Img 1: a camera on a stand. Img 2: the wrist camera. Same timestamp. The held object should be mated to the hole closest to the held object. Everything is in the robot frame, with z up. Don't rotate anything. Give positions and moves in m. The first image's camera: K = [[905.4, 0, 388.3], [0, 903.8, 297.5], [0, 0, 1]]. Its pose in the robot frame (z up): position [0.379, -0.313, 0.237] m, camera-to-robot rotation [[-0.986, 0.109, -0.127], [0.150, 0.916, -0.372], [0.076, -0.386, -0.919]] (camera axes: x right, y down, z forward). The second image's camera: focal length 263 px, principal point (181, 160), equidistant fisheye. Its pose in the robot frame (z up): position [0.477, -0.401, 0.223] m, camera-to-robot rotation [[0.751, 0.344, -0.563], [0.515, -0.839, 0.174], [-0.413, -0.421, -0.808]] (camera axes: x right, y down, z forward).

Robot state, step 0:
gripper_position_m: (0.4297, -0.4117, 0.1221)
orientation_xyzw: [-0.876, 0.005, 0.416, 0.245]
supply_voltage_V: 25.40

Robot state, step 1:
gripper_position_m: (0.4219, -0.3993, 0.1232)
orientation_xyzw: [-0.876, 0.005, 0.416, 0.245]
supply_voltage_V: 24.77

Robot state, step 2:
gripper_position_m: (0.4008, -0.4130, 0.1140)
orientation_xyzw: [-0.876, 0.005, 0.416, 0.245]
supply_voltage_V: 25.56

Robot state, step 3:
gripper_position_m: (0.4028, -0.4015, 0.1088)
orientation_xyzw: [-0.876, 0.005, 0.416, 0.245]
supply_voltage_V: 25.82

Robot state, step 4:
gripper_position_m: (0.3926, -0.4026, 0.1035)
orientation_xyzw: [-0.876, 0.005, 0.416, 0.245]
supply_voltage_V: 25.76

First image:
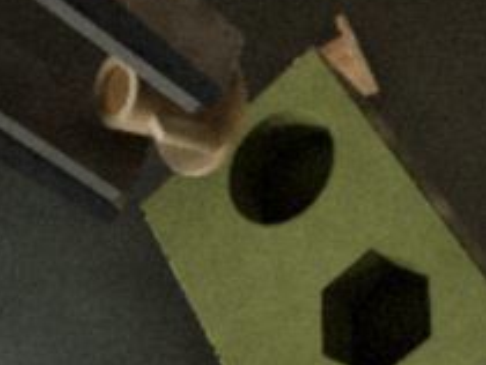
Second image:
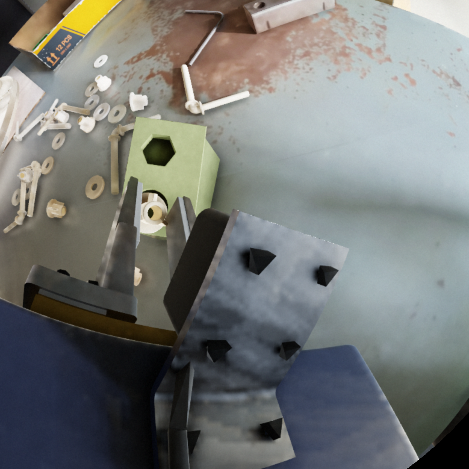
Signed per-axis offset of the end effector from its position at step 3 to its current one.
(-0.0102, -0.0011, -0.0053)
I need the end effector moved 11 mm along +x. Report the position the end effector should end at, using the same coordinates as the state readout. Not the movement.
(0.4036, -0.4026, 0.1035)
